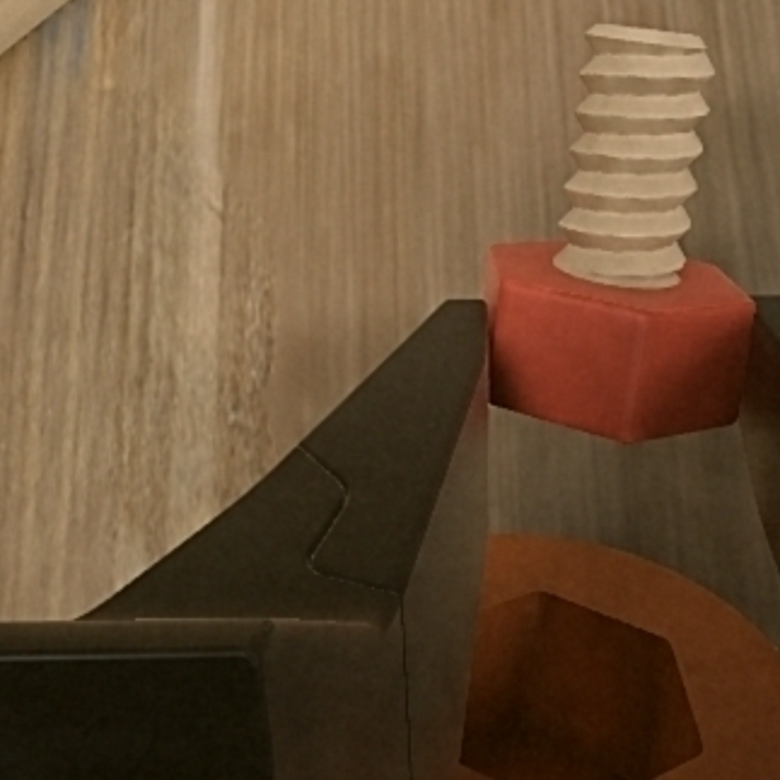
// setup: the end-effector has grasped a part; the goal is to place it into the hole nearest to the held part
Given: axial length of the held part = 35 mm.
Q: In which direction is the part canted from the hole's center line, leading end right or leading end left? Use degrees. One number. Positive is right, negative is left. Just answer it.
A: 0

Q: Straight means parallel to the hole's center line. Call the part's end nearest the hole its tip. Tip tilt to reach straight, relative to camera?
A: 6° away from the camera.

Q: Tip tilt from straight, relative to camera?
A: 6° toward the camera.

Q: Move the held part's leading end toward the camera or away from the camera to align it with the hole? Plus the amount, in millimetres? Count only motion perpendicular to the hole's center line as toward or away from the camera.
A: 2 mm toward

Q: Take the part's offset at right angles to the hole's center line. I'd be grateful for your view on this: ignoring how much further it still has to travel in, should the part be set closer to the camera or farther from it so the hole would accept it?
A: closer
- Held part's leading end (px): (599, 389)
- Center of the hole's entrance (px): (556, 688)
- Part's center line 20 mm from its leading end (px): (629, 191)
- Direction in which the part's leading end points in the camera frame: [-0.12, 0.97, 0.19]
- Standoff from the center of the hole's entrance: 35 mm
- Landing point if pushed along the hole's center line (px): (557, 678)
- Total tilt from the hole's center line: 6 deg
